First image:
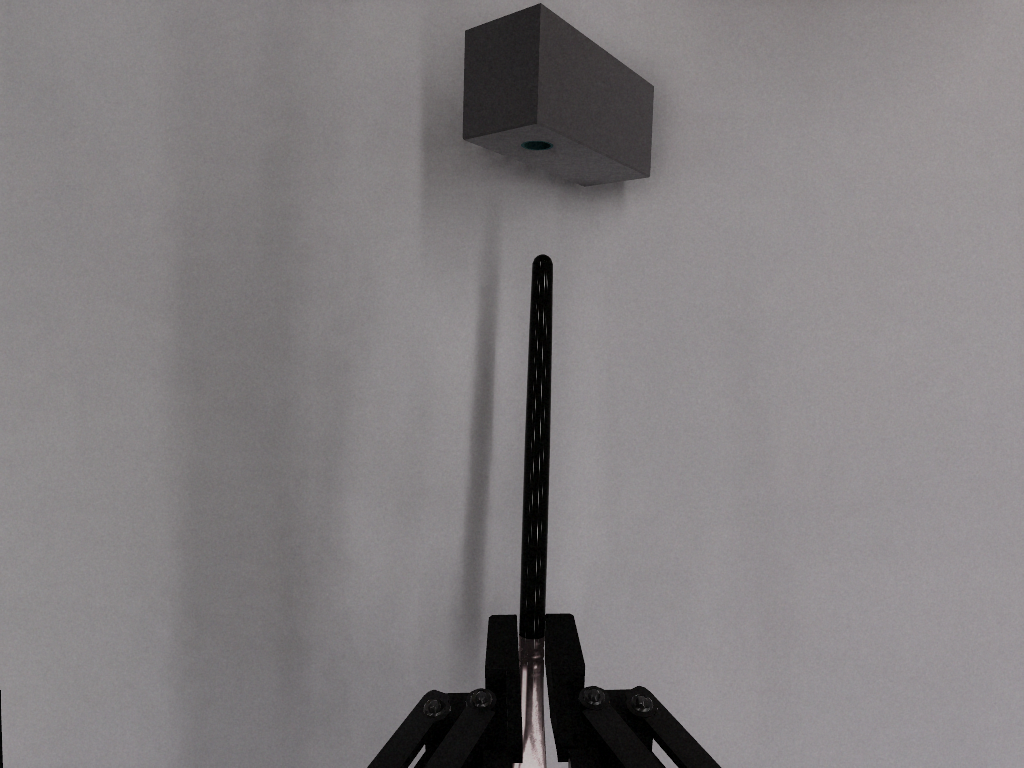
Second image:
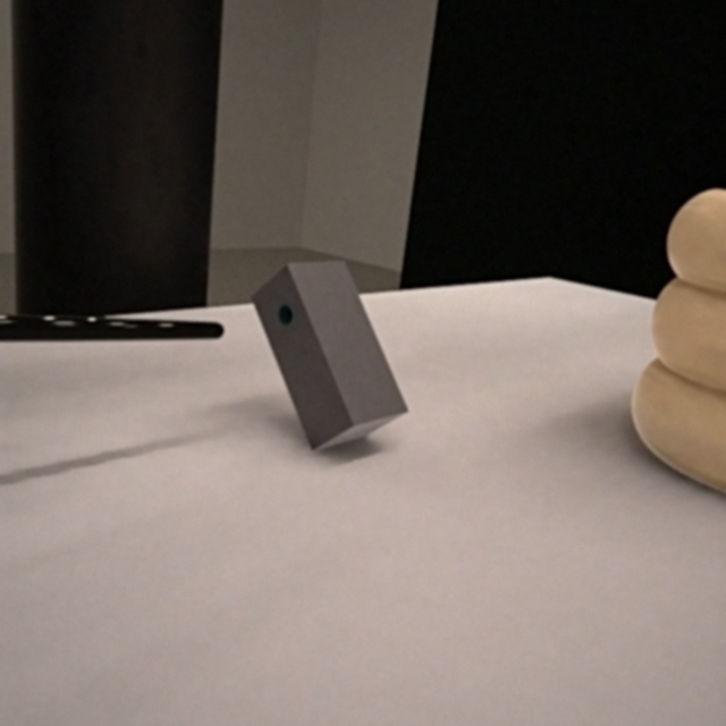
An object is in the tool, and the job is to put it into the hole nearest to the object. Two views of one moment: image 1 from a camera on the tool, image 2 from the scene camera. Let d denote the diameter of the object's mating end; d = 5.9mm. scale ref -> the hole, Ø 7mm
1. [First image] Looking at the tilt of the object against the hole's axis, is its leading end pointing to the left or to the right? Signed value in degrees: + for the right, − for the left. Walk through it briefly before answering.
Leading end at (542, 254)
50 mm back along its center line: (537, 442)
If it were straight, that would be at (536, 440)
The difference has a component of 0.9 px to the right
At about 3.73 px/mm, that's 0.9 / 3.73 = 0.2 mm
Its back end leans asin(0.2 / 50) = 0° that way
Final answer: 0
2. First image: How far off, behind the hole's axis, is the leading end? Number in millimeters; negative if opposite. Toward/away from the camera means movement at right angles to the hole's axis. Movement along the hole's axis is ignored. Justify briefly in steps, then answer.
The first image: leading end at (542, 254), hole at (537, 145)
The second image: leading end at (222, 330), hole at (285, 315)
Let g be the gap along the axis, d the offset away from the first image's camera, and s the offset to the right in the first image
s ≈ 2.4 mm
In the first image it looks 27.3 mm out along the axis: 0.96 g + 0.28 d = 27.3
In the second image it looks 2.8 mm across the axis (down is positive): 0.98 d + 0.22 s = 2.8
Solving: g = 27.8 mm, d = 2.3 mm
Final answer: 2.3
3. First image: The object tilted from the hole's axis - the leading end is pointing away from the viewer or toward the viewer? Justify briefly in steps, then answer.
Leading end at (542, 254)
50 mm back along its center line: (537, 442)
If it were straight, that would be at (536, 440)
The difference has a component of 3.0 px toward the viewer
At about 0.58 px/mm, that's 3.0 / 0.58 = 5.2 mm
Its back end leans asin(5.2 / 50) = 6° that way, so its leading end points away from the viewer
Final answer: away
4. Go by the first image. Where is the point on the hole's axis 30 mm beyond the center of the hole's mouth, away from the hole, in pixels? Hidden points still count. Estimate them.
(533, 261)
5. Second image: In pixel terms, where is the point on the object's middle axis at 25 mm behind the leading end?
(152, 330)
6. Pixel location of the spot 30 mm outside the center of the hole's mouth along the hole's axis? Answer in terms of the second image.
(212, 322)
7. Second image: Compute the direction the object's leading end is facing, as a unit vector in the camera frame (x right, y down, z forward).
[0.67, -0.02, 0.75]
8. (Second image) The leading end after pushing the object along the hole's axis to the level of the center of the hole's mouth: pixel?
(290, 323)
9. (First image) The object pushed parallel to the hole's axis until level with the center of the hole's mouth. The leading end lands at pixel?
(546, 148)
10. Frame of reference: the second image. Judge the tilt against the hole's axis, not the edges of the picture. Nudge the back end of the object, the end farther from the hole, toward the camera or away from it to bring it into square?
Away from it
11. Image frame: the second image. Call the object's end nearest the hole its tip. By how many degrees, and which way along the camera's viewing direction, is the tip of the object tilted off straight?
2° away from the camera
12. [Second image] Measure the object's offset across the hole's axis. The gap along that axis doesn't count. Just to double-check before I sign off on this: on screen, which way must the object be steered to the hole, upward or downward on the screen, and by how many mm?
Upward, 2.8 mm
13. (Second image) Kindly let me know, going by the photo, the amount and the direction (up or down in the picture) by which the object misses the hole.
Down, 2.8 mm
